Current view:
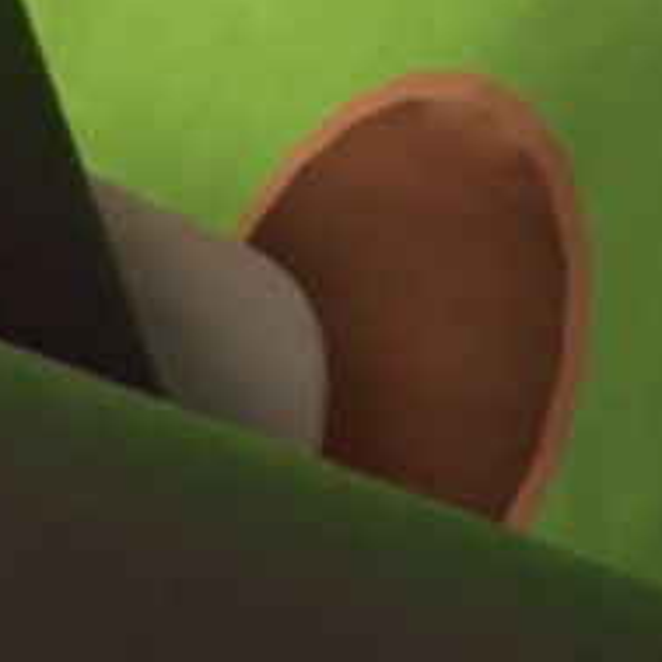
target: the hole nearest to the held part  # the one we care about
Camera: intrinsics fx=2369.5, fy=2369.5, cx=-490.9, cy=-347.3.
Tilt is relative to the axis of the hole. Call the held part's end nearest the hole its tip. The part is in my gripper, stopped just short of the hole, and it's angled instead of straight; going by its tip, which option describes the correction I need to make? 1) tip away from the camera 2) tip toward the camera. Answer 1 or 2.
2
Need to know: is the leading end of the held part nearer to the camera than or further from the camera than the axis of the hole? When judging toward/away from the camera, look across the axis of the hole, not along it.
further
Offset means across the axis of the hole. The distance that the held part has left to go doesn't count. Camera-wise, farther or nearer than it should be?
Farther
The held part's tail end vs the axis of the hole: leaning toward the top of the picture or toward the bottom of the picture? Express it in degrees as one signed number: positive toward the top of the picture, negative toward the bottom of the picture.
1
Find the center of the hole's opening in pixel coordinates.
[357, 369]
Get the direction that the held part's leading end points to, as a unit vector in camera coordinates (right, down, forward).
[0.88, 0.44, 0.20]
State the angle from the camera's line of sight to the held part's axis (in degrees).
57
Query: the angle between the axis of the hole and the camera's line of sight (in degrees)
57
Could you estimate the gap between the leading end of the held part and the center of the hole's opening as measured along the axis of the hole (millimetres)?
2.9
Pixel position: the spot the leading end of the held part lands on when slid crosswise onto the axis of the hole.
[265, 328]
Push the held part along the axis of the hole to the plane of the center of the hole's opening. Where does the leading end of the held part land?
[303, 481]
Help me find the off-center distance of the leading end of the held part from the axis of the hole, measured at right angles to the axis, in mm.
3.3
